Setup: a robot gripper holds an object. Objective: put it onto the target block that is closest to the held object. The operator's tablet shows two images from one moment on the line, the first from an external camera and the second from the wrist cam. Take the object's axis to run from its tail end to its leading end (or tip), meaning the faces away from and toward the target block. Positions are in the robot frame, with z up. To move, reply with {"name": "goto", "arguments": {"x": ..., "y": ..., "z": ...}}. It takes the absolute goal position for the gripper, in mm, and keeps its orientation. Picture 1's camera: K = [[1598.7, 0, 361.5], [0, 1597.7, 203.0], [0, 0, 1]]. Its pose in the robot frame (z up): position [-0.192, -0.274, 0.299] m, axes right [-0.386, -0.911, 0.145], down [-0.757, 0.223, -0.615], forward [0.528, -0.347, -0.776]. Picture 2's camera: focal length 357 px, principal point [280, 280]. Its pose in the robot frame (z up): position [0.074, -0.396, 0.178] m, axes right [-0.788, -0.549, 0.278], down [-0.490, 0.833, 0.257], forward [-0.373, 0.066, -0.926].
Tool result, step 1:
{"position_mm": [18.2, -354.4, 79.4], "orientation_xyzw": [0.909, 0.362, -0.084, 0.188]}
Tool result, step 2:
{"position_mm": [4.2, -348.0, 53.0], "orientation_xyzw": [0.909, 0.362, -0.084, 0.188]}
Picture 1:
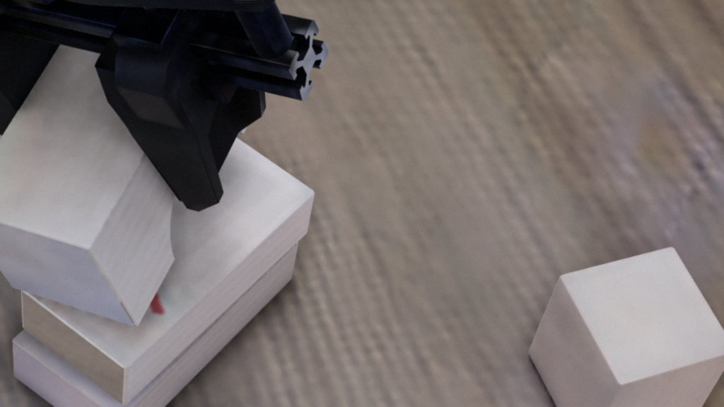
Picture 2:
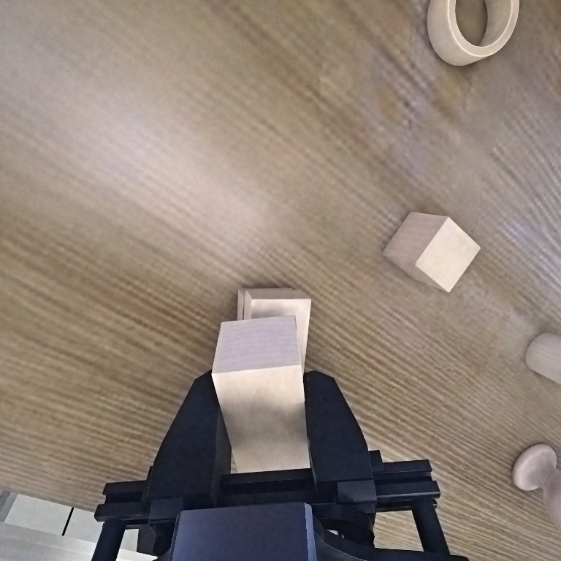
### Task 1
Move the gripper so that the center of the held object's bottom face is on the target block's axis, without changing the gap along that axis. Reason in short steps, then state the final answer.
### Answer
Now at [4.2, -348.0, 53.0]
Move by [-6.6, -4.3, 0.0]
x: 4.2 - 6.6 = -2.4
y: -348.0 - 4.3 = -352.3
z: 53.0 + 0.0 = 53.0
=> {"name": "goto", "arguments": {"x": -2.4, "y": -352.3, "z": 53.0}}
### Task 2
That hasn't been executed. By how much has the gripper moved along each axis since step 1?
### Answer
[-14.0, 6.4, -26.4]
